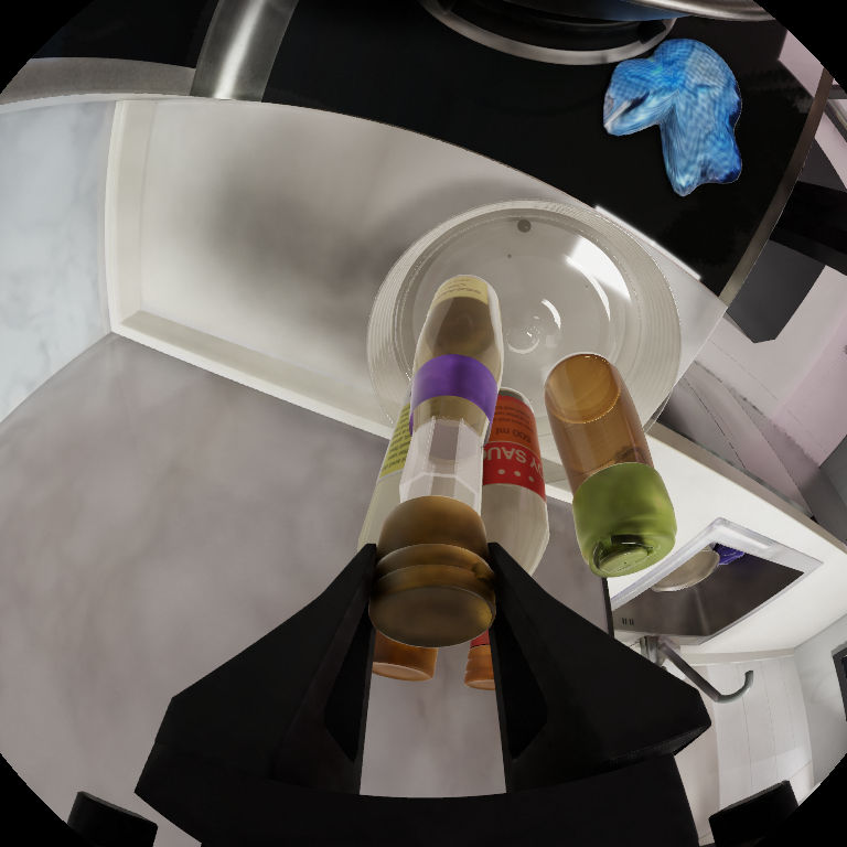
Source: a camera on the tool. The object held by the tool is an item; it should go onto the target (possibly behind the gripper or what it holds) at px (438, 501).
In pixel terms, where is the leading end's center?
(432, 534)
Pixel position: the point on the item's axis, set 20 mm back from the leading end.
(432, 582)
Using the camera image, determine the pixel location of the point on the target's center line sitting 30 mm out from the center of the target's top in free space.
(426, 578)
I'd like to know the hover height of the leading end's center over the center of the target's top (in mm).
11.9
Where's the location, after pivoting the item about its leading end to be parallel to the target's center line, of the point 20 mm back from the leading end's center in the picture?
(423, 589)
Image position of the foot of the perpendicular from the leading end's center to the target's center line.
(434, 529)
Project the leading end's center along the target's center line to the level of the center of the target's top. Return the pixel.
(437, 506)
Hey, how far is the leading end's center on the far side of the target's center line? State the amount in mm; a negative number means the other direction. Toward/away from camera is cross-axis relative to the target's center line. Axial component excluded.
3.2
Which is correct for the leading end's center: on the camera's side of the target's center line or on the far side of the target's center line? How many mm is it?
3.2 mm to the far side
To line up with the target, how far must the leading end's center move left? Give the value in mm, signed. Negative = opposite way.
-0.2
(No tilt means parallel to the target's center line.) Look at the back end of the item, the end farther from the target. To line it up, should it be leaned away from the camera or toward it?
Away
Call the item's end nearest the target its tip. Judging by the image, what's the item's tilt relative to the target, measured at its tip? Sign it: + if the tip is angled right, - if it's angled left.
-6°
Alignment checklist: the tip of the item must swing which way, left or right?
right
